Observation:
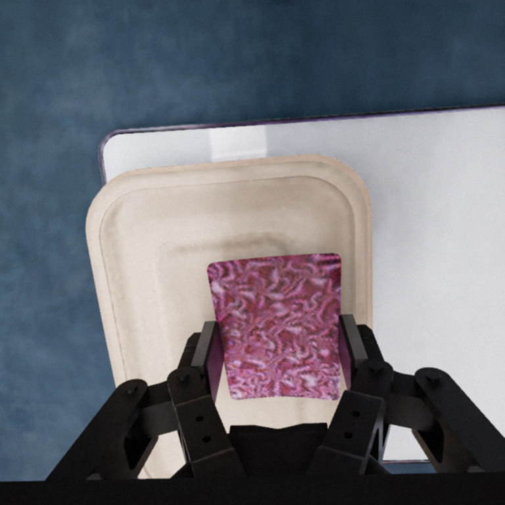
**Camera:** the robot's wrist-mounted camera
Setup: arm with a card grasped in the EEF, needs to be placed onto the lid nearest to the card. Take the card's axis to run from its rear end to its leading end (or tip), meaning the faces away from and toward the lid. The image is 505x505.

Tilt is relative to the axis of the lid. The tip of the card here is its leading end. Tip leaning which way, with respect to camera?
Toward the camera.

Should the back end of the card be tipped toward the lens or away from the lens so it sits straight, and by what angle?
Toward the lens, 14.0°

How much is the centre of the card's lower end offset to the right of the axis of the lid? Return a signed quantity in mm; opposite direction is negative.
21.8

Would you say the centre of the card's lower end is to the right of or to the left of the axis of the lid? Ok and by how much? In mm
21.8 mm right

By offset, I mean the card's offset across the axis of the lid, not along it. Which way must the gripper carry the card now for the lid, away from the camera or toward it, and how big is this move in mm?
Away from the camera, 22.6 mm.

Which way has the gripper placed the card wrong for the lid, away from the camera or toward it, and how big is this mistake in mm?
Toward the camera, 22.6 mm.

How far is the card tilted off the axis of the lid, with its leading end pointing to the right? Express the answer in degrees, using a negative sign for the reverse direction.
-3.1

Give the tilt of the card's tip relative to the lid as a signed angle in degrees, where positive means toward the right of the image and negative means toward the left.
-3.1°
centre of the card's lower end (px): (282, 333)
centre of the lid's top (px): (235, 357)
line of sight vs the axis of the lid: 31.5°
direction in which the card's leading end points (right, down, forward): [0.03, -0.52, 0.85]
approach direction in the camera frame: [0.07, -0.29, 0.95]
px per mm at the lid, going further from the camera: 1.7
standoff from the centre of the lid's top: 11.0 mm
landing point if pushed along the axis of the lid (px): (282, 323)
